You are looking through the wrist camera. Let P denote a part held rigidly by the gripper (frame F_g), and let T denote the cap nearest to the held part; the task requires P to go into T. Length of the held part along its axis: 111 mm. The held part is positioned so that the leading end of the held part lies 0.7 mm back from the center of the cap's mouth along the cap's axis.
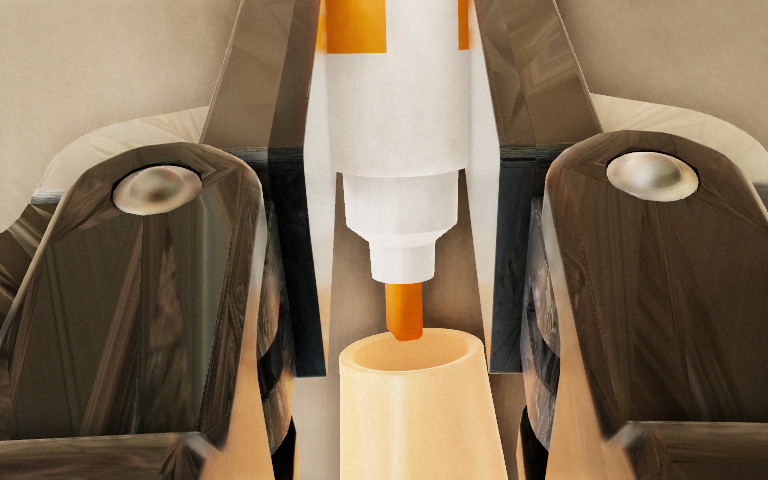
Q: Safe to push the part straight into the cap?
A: Not yet. Tilt the part's back end 4° to the left and 3° away from the viewer, pivoting on its leading end. Move the part 3 mm toward the viewer. Then guide it straight in.
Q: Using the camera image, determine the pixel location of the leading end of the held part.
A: (404, 335)
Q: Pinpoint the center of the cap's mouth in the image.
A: (410, 348)
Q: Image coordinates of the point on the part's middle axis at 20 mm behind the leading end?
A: (400, 157)
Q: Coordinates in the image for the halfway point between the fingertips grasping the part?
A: (397, 51)
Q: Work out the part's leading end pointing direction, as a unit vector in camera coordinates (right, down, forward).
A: [0.03, 0.97, 0.23]
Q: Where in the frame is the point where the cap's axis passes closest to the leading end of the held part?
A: (410, 343)
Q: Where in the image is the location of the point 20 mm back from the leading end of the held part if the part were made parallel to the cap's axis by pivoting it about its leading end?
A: (387, 157)
